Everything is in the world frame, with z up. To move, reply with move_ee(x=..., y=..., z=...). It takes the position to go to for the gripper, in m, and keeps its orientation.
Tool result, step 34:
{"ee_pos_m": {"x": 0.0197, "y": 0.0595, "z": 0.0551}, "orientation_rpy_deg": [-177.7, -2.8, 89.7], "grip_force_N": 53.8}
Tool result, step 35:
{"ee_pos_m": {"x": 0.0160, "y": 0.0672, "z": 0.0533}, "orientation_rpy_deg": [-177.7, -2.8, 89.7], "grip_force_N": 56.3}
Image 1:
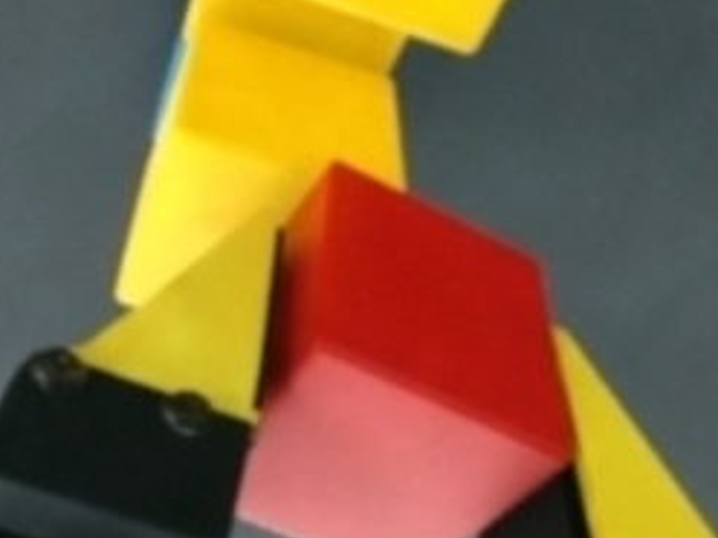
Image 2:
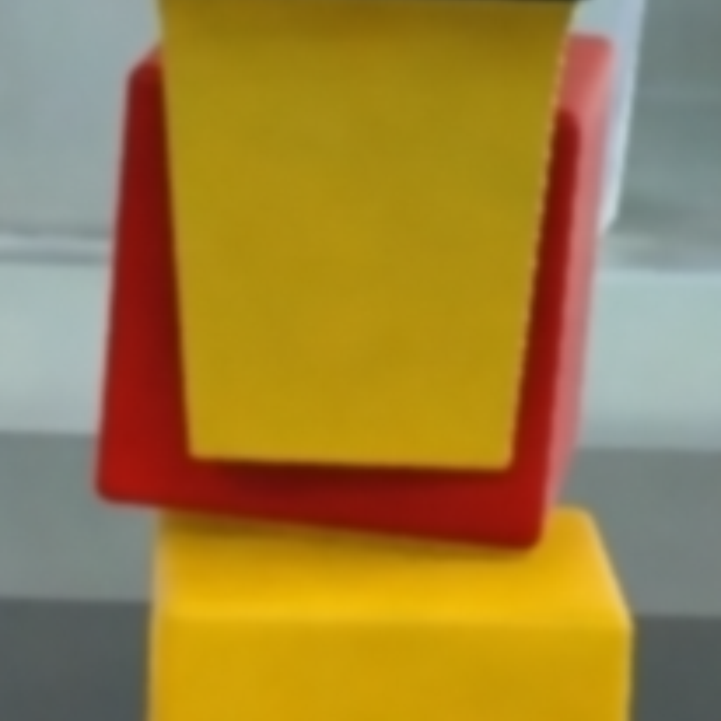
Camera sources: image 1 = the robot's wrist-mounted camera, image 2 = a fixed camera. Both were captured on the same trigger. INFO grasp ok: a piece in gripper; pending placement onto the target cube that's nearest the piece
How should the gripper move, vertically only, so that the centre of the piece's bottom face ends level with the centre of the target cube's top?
move_ee(x=0.0160, y=0.0672, z=0.0516)
